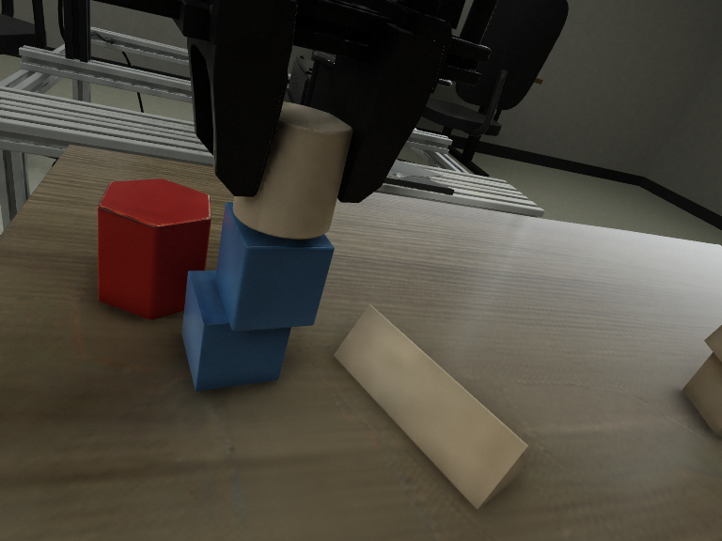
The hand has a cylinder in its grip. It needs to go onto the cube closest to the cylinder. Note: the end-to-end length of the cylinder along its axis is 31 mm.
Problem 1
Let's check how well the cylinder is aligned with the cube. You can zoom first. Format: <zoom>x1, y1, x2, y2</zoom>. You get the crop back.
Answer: <zoom>150, 60, 390, 300</zoom>
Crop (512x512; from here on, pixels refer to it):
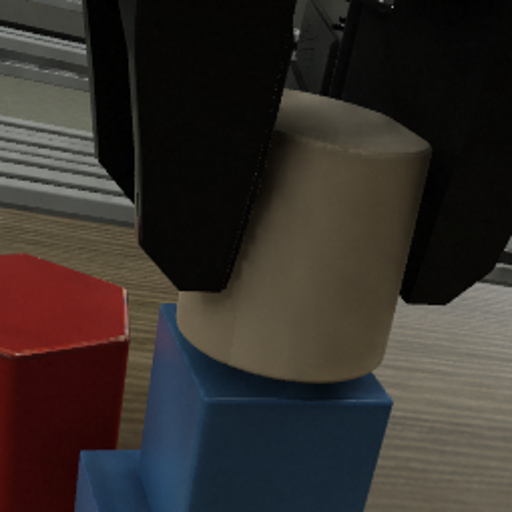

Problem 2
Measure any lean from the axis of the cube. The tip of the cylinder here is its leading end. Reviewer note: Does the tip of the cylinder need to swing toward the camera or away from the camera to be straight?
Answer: The tip needs to swing 2° away from the camera.

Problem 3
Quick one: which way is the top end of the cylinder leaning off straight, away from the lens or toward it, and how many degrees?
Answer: Away from the lens, 2°

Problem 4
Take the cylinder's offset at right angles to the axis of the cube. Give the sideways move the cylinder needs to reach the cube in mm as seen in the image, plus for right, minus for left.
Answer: -0.7 mm

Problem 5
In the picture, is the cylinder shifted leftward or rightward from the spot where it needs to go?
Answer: It's shifted rightward.

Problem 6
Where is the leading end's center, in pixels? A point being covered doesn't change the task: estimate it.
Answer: [282, 337]

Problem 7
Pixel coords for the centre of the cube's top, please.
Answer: [274, 349]

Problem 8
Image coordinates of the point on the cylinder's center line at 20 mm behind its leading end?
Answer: [307, 198]

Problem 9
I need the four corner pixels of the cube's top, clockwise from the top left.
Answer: [157, 300], [330, 311], [398, 402], [203, 399]

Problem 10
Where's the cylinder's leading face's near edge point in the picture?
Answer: [273, 381]

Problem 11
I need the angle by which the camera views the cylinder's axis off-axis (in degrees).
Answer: 67

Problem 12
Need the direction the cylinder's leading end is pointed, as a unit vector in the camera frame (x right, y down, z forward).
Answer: [-0.24, 0.86, 0.46]

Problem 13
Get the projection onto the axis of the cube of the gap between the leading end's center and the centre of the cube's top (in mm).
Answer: 3.1

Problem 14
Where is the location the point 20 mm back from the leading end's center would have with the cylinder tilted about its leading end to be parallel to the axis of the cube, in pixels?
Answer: [309, 200]

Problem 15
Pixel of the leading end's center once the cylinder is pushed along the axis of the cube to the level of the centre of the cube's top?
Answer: [278, 356]
